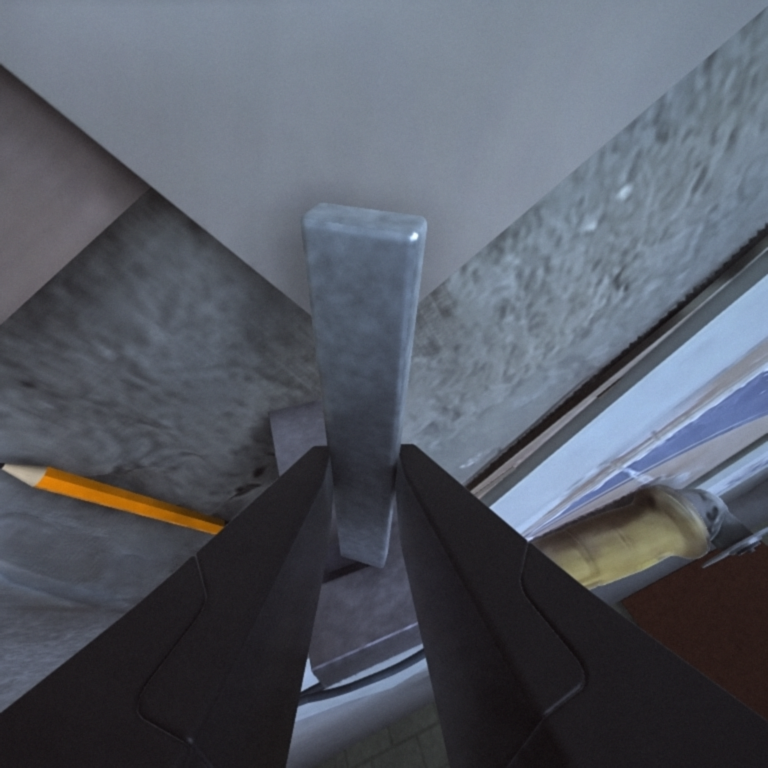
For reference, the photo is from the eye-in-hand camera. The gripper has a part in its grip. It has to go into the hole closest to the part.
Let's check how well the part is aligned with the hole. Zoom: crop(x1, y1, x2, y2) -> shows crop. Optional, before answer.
crop(290, 430, 480, 620)
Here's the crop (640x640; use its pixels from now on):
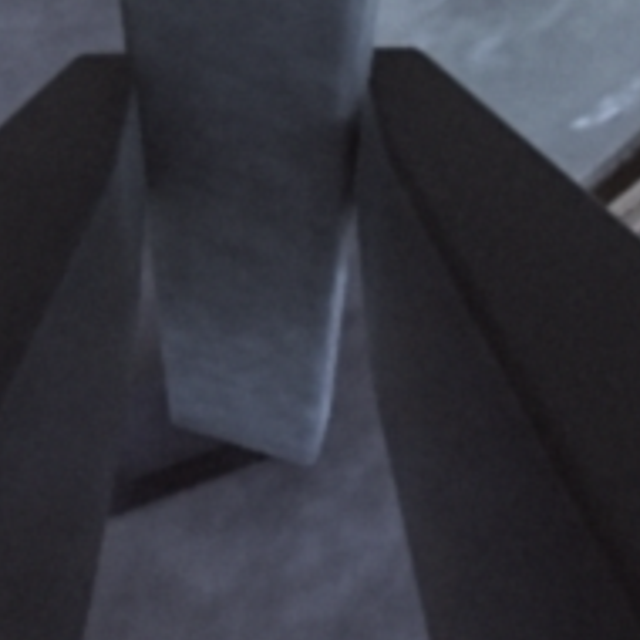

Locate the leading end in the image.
[250, 415]

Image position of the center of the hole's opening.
[183, 427]

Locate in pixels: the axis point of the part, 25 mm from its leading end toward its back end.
[250, 292]

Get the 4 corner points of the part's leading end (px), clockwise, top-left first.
[190, 362], [331, 405], [314, 472], [167, 426]

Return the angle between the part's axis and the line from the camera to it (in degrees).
20

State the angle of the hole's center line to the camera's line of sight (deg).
21

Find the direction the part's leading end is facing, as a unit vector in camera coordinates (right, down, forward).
[-0.04, 0.72, 0.69]

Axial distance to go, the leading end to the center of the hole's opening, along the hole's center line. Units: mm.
2.2 mm

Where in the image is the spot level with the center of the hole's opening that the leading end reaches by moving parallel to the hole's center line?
[251, 425]

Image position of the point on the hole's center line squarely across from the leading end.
[182, 418]

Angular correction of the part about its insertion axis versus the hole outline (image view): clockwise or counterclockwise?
counterclockwise

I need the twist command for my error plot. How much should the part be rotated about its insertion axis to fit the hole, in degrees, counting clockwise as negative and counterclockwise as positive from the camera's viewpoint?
36°

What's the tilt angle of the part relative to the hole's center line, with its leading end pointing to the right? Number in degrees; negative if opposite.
-1

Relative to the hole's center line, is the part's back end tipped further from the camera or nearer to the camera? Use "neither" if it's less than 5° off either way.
neither

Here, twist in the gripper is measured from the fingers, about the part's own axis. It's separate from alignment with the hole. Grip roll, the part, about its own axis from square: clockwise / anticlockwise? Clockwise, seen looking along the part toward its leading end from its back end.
Clockwise
